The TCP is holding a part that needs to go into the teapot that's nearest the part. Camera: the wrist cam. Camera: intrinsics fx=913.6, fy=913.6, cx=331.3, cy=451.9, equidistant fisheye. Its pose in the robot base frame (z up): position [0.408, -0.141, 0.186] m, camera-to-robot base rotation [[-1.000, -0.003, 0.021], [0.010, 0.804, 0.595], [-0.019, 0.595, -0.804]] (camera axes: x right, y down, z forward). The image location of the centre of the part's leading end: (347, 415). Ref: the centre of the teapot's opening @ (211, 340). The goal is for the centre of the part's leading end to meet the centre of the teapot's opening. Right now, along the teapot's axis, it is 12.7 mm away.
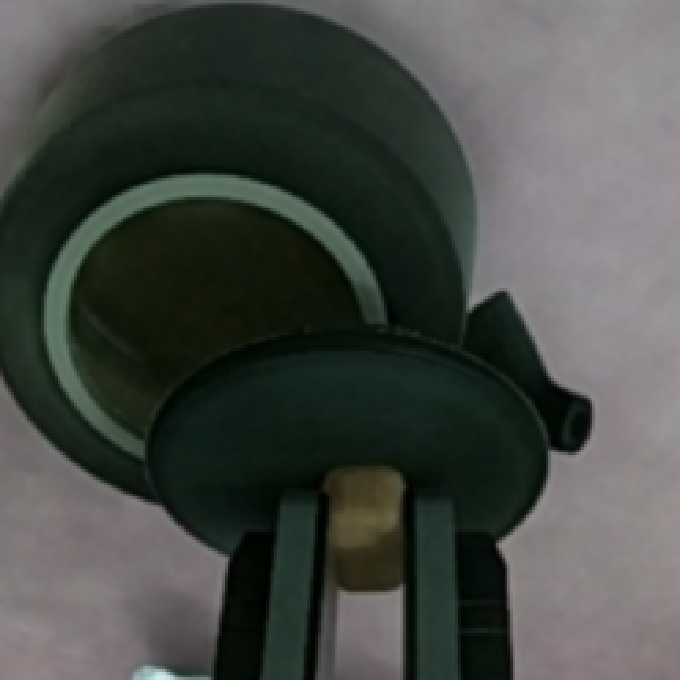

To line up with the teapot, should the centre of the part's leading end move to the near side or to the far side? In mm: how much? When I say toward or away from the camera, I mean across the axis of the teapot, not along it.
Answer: 2.8 mm to the near side
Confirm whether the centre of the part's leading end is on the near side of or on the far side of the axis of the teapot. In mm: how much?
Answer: 2.8 mm to the far side
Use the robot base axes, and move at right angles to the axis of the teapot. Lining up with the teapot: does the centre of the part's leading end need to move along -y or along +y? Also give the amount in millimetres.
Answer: 6.3 mm -y
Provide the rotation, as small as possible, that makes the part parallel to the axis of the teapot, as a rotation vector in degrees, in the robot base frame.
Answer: [16, -1, 0]
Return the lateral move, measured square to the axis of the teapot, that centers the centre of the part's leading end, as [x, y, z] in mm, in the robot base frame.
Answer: [22.6, -6.3, 0.0]
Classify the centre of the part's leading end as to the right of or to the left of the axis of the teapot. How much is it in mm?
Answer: 23.2 mm right
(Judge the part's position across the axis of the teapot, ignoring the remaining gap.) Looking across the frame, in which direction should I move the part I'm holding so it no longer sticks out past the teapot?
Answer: To the left.
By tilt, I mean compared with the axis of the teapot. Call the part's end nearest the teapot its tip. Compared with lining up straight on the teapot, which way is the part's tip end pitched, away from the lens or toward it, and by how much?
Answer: Toward the lens, 16°
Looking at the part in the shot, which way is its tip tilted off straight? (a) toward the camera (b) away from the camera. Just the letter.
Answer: a
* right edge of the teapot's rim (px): (364, 360)
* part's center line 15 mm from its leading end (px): (346, 494)
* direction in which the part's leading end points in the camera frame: [0.02, -0.80, 0.61]
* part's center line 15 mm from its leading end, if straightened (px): (347, 474)
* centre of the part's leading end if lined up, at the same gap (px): (201, 381)
